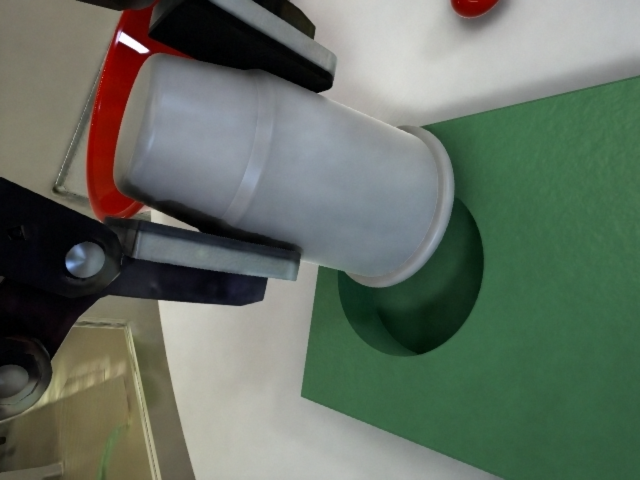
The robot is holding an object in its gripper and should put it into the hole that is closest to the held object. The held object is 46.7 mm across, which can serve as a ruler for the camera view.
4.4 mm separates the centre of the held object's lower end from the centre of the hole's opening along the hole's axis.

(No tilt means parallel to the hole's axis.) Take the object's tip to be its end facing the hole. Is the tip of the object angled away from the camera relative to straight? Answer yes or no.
no
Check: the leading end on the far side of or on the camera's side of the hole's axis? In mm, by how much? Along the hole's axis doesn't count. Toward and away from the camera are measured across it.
Far side, 6.6 mm
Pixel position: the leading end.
(390, 207)
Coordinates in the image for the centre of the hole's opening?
(400, 266)
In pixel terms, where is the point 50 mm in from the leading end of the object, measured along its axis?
(230, 154)
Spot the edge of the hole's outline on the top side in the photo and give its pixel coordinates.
(428, 182)
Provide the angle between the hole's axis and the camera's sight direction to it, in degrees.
37°
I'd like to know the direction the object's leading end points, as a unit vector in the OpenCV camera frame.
[0.80, 0.20, 0.56]
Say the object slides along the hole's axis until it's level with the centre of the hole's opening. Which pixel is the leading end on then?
(399, 211)
